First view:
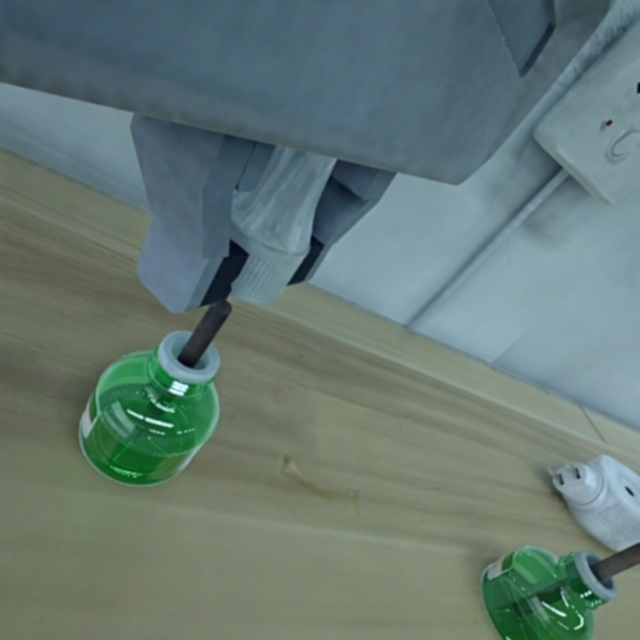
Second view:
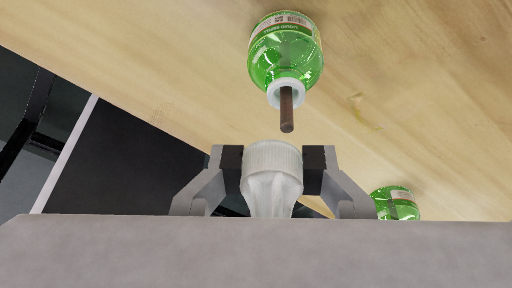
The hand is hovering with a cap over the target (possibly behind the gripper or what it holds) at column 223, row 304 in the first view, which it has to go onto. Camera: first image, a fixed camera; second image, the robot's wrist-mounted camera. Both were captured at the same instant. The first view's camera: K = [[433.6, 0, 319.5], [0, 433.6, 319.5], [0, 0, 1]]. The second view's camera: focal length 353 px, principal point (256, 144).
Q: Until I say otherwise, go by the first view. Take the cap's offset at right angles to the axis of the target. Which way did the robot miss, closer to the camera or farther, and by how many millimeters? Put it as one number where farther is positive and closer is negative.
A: -7.2 mm

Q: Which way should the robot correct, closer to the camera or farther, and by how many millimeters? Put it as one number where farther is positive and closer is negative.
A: +7.2 mm

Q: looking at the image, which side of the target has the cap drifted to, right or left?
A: left

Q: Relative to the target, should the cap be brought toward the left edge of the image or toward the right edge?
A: It should be brought toward the right edge.
